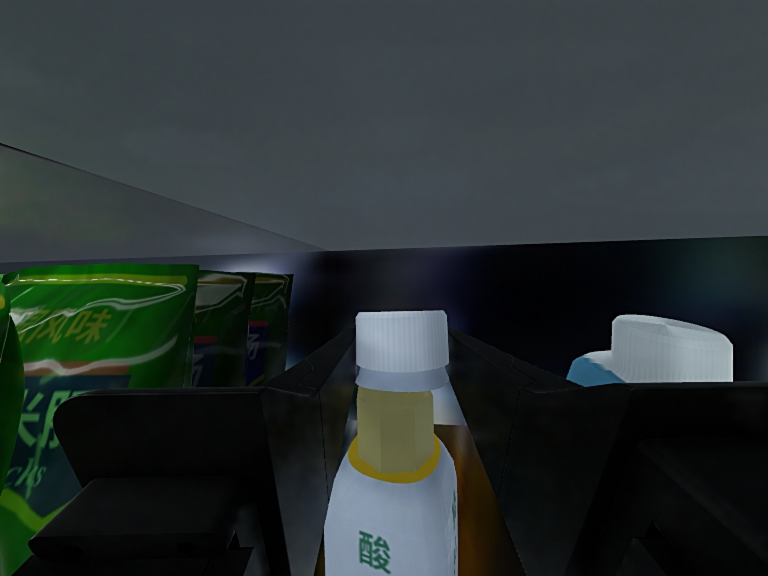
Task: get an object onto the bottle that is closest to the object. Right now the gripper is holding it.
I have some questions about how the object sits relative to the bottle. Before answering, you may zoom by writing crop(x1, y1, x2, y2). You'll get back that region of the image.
crop(300, 270, 490, 460)
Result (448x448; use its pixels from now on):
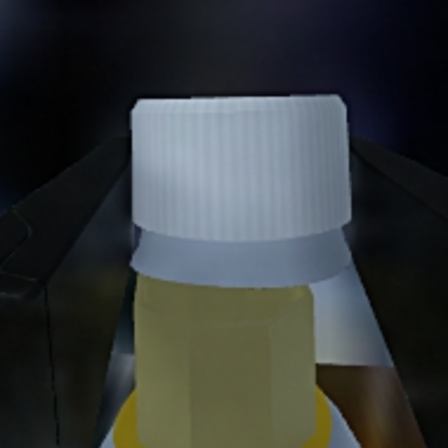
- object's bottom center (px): (241,253)
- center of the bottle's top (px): (222,283)
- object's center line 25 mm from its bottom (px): (237,105)
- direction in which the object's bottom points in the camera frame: [0.02, 1.00, -0.09]
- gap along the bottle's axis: 5.2 mm
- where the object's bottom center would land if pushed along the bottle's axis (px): (242,283)
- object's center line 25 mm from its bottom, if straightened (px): (239,107)

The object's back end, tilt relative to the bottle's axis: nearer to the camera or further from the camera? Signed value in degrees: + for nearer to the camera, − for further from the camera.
-8

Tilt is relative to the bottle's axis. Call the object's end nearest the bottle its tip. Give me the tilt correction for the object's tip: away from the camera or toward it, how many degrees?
Away from the camera, 8°

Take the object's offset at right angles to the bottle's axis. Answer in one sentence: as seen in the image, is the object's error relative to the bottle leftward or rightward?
Its error is rightward.

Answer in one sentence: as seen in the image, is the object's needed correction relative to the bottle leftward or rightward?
Its needed correction is leftward.
